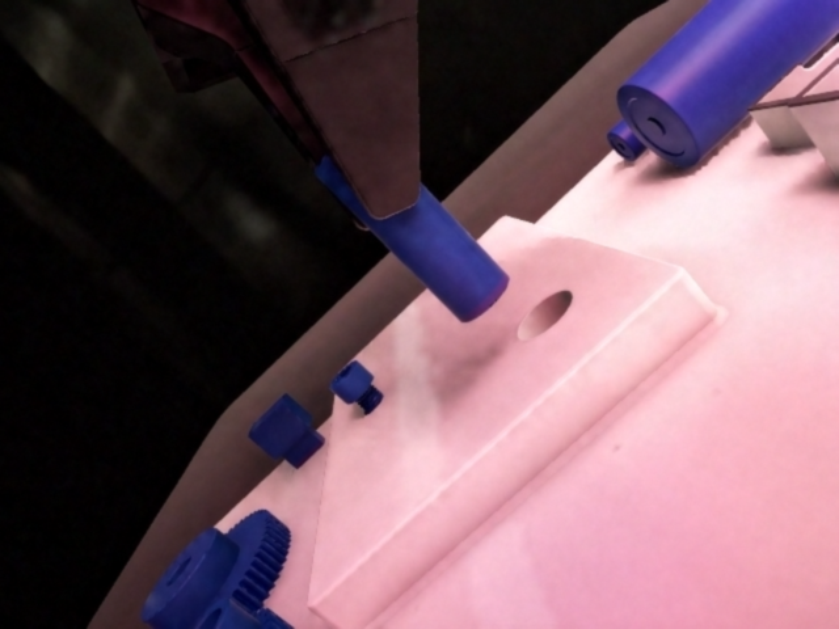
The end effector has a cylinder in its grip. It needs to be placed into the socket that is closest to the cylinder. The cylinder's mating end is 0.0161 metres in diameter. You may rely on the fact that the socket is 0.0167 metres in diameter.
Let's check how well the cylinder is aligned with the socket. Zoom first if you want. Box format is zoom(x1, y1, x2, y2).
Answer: zoom(380, 210, 650, 480)
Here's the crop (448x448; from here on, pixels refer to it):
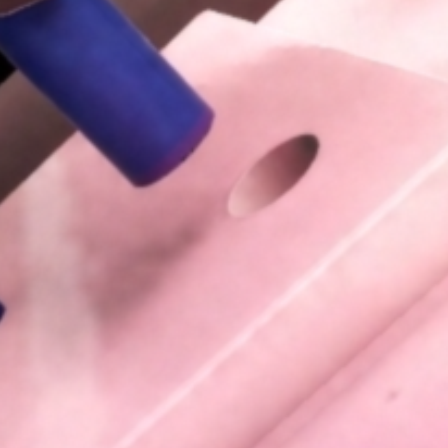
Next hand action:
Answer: Move the cylinder 8 mm right and 3 mm to the far side. Then push it straight in.
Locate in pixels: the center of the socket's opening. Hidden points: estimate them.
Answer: (272, 174)
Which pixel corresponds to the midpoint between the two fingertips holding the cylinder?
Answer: (23, 10)
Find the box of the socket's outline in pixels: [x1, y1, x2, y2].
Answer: [228, 134, 318, 214]
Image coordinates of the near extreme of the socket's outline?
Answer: (288, 189)
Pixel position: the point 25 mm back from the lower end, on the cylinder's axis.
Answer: (55, 26)
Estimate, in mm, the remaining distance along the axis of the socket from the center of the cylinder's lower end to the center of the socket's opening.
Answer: 14 mm
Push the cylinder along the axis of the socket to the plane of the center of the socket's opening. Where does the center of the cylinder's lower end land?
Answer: (236, 215)
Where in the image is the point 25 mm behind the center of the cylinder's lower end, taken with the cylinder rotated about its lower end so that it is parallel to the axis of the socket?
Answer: (57, 26)
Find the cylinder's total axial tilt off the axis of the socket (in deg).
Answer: 2°
